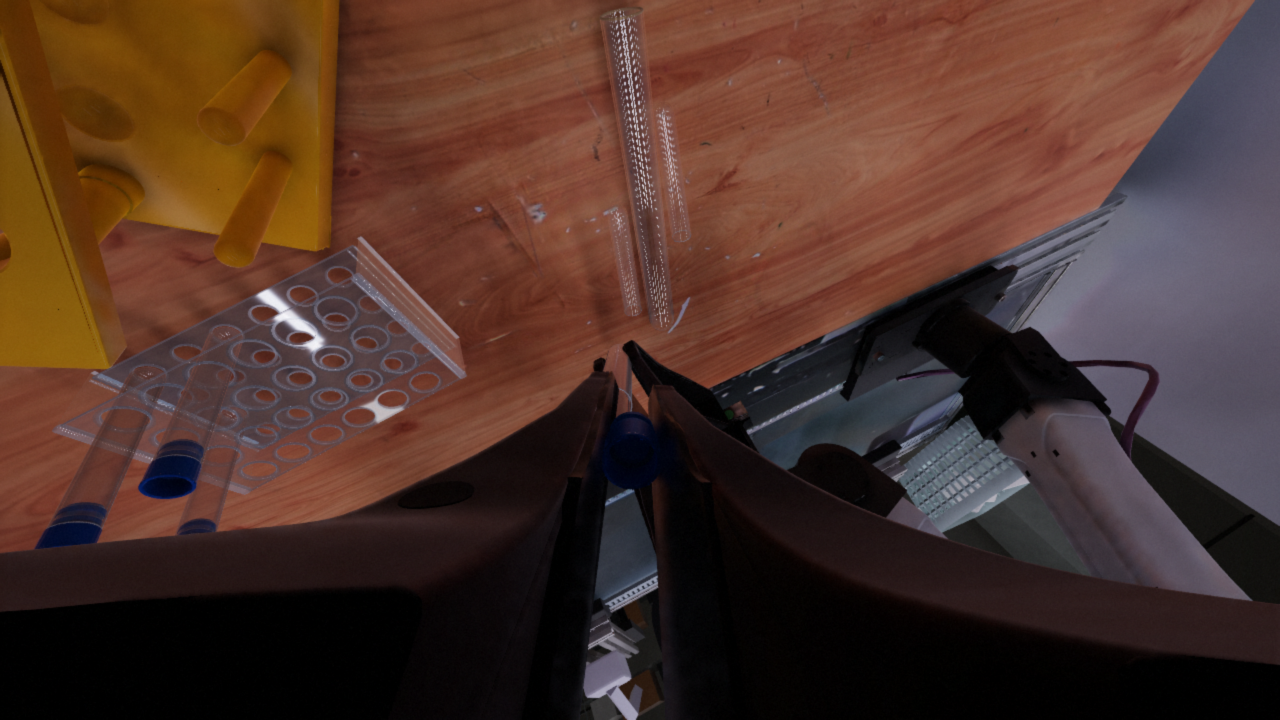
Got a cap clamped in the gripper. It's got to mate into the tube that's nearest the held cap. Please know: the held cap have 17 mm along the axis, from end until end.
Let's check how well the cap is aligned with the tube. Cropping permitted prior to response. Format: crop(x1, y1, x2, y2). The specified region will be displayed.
crop(550, 340, 700, 490)
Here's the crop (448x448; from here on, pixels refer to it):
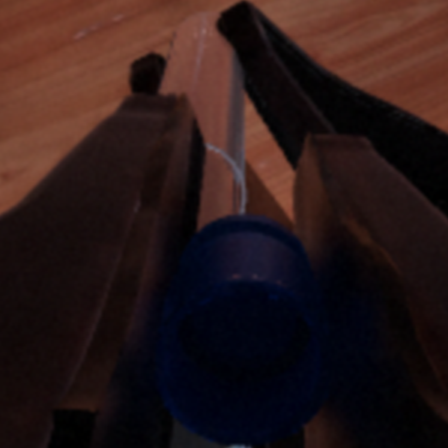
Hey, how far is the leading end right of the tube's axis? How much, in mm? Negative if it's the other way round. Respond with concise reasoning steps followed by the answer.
Leading end at [244, 268], tube at [187, 195]
Gap along the axis ≈ 25.4 mm
Pushed straight in, it lands at [244, 172]
Its miss has a component of 55.4 px right
Scale that way ≈ 9.64 px/mm
Offset = 55.4 / 9.64 = 5.7 mm
Final answer: 5.7
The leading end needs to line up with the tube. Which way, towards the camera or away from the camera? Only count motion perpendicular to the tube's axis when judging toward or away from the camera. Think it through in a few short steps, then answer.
Leading end at [244, 268], tube at [187, 195]
Gap along the axis ≈ 25.4 mm
Pushed straight in, it lands at [244, 172]
Its miss has a component of 27.3 px towards the camera
Scale that way ≈ 9.16 px/mm
Offset = 27.3 / 9.16 = 3.0 mm
Final answer: Away
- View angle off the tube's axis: 20°
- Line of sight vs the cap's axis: 24°
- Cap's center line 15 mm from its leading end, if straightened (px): [244, 351]
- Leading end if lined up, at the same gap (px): [173, 297]
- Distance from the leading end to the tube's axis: 6.5 mm
